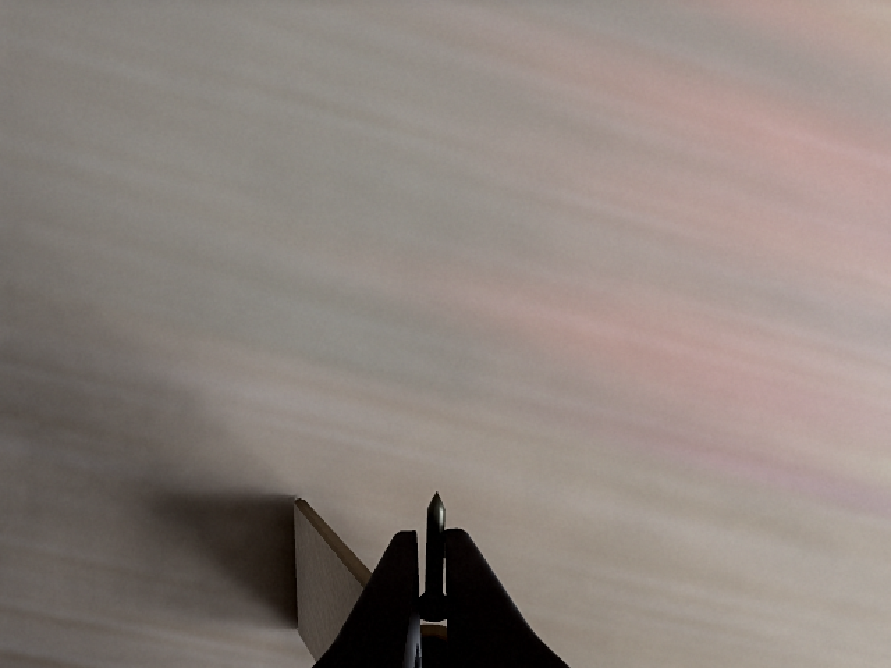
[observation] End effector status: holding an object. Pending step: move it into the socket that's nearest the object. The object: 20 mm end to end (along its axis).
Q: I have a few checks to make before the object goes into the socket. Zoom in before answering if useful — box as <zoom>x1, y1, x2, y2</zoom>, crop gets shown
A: <zoom>270, 368, 570, 668</zoom>
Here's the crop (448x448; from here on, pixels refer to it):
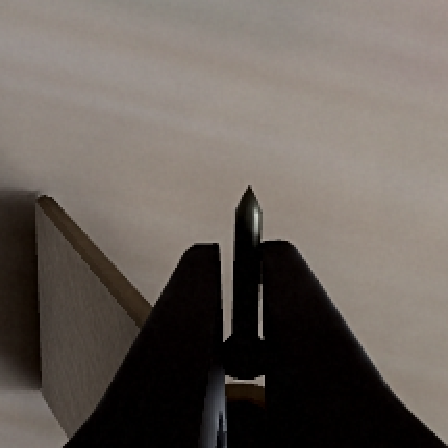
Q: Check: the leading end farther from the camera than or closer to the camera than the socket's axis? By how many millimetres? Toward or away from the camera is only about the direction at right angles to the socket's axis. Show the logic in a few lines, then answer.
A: Leading end at [244, 361], socket at [239, 422]
Gap along the axis ≈ 5.8 mm
Pushed straight in, it lands at [243, 409]
Its miss has a component of 12.7 px farther from the camera
Scale that way ≈ 6.57 px/mm
Offset = 12.7 / 6.57 = 1.9 mm
Answer: 1.9 mm farther
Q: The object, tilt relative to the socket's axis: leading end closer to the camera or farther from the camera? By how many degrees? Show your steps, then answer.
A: If it were straight, the object would be seen about 54° from end-on
It's seen about 55° from end-on
Its back end leans 55 - 54 = 1° farther from the camera, so its leading end points closer to the camera
Answer: 1° closer
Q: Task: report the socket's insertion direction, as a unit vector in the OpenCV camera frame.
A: [-0.02, 0.97, 0.25]
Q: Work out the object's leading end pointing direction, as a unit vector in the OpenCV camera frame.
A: [-0.03, 0.97, 0.23]
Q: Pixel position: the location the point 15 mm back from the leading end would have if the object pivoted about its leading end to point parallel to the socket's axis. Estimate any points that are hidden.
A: [246, 232]
